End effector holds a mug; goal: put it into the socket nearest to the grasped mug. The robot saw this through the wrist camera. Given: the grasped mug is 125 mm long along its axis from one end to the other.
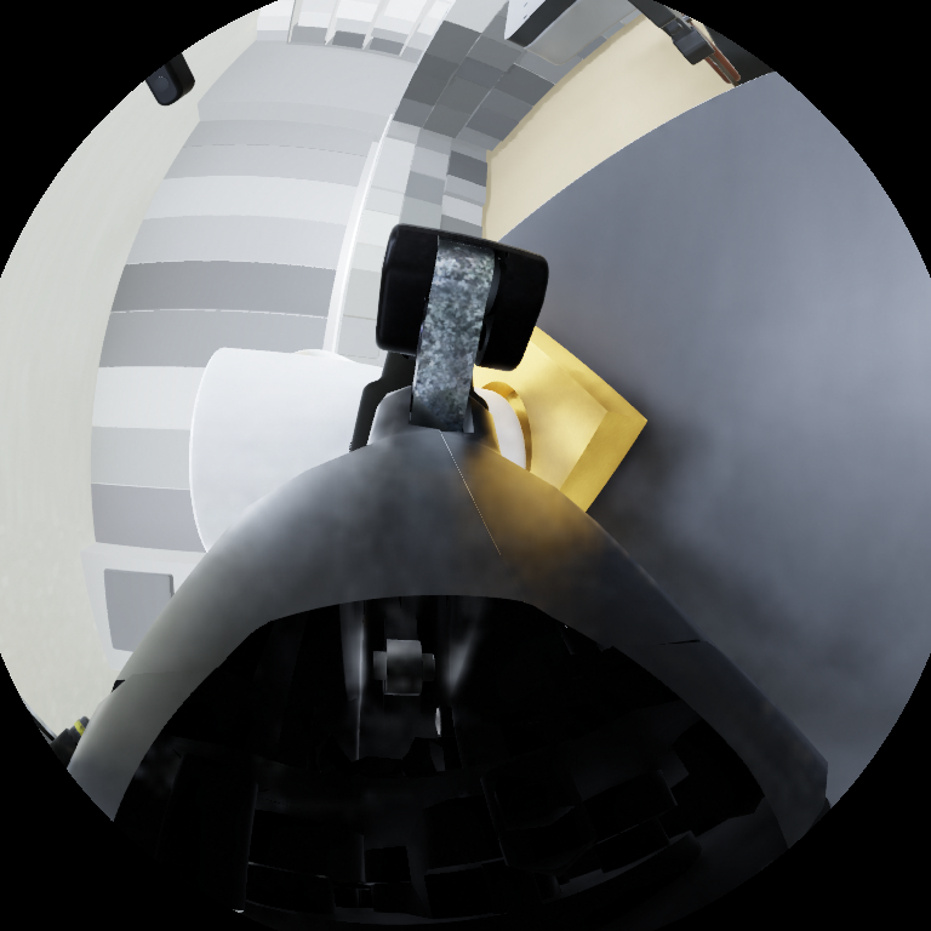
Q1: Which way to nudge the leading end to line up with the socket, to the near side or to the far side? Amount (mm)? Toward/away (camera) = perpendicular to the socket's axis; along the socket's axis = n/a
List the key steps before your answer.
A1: Leading end at [484, 460], socket at [487, 454]
Gap along the axis ≈ 2.3 mm
Pushed straight in, it lands at [488, 460]
Its miss has a component of 1.2 px to the near side
Scale that way ≈ 0.96 px/mm
Offset = 1.2 / 0.96 = 1.2 mm
Answer: Far side, 1.2 mm

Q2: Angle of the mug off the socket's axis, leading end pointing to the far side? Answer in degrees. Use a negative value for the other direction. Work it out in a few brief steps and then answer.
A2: If it were straight, the mug would be seen about 61° from end-on
It's seen about 59° from end-on
Its rear end leans 61 - 59 = 2° to the near side, so its leading end points to the far side
Answer: 2

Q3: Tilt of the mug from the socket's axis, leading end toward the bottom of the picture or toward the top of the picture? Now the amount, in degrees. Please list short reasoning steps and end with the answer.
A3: Leading end at [484, 460]
50 mm back along its center line: [387, 457]
If it were straight, that would be at [386, 455]
The difference has a component of 2.7 px toward the bottom of the picture
At about 2.24 px/mm, that's 2.7 / 2.24 = 1.2 mm
Its rear end leans asin(1.2 / 50) = 1° that way, so its leading end points toward the top of the picture
Answer: Up, 1 degree

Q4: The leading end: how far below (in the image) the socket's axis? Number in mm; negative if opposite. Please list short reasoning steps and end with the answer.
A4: Leading end at [484, 460], socket at [487, 454]
Gap along the axis ≈ 2.3 mm
Pushed straight in, it lands at [488, 460]
Its miss has a component of 6.4 px toward the bottom of the picture
Scale that way ≈ 1.96 px/mm
Offset = 6.4 / 1.96 = 3.3 mm
Answer: 3.3

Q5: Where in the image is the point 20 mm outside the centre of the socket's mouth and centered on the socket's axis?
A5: [451, 451]

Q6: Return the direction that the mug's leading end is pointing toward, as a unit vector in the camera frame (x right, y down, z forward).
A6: [0.88, 0.02, 0.47]

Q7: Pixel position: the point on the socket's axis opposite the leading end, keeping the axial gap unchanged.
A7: [483, 453]

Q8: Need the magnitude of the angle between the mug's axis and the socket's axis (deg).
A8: 3 degrees
